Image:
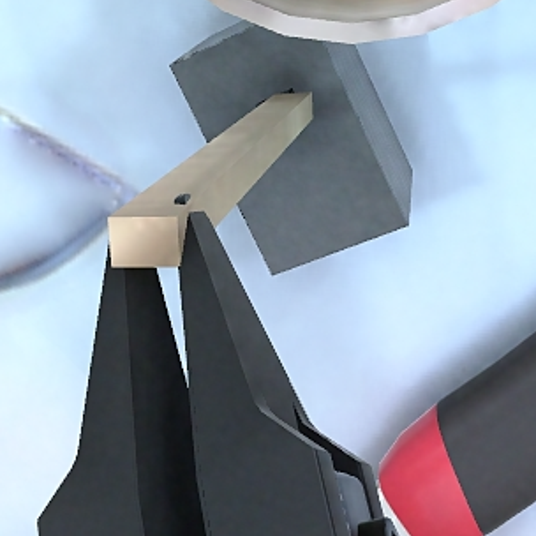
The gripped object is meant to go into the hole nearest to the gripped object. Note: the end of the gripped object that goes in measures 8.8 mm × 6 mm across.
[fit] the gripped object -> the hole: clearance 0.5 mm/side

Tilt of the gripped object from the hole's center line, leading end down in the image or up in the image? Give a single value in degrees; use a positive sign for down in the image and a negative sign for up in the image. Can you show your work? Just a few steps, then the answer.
Leading end at (293, 106)
50 mm back along its center line: (249, 145)
If it were straight, that would be at (255, 169)
The difference has a component of 22.3 px up in the image
At about 5.4 px/mm, that's 22.3 / 5.4 = 4.1 mm
Its back end leans asin(4.1 / 50) = 5° that way, so its leading end points down in the image
Final answer: 5

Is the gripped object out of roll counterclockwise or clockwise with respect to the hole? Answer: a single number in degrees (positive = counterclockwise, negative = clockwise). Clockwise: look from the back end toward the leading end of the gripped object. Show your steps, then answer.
Across its leading end, its midline runs from (293, 92) to (294, 119)
Matched to the hole, that would run from (288, 94) to (299, 118)
So it's rolled about 20° clockwise
Final answer: -20

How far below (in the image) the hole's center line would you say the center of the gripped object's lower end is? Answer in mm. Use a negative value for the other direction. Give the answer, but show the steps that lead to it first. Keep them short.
Leading end at (293, 106), hole at (279, 110)
Gap along the axis ≈ 2.1 mm
Pushed straight in, it lands at (295, 103)
Its miss has a component of 7.0 px up in the image
Scale that way ≈ 4.23 px/mm
Offset = 7.0 / 4.23 = 1.7 mm
Final answer: -1.7

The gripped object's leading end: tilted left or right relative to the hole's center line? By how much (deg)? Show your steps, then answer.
Leading end at (293, 106)
50 mm back along its center line: (249, 145)
If it were straight, that would be at (255, 169)
The difference has a component of 7.0 px left
At about 5.56 px/mm, that's 7.0 / 5.56 = 1.3 mm
Its back end leans asin(1.3 / 50) = 1° that way, so its leading end points right
Final answer: right, 1 degree

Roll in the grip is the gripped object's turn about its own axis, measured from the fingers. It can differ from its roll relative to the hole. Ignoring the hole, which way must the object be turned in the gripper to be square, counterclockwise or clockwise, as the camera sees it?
It must be turned counterclockwise in the gripper.

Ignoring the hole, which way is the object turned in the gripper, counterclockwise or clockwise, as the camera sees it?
It's turned clockwise in the gripper.

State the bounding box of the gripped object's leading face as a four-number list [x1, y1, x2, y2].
[274, 91, 313, 119]

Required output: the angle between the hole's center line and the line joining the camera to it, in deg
16 degrees
